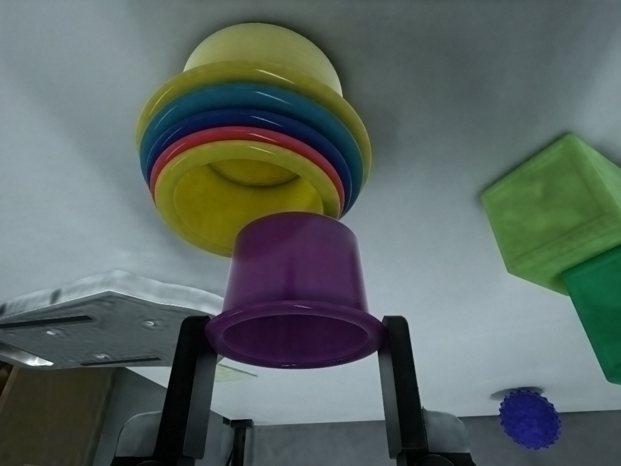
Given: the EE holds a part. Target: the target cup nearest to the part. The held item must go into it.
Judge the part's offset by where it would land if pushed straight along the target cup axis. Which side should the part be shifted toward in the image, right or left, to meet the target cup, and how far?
Left, 18 mm

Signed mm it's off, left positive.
-18 mm

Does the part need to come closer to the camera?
Yes.
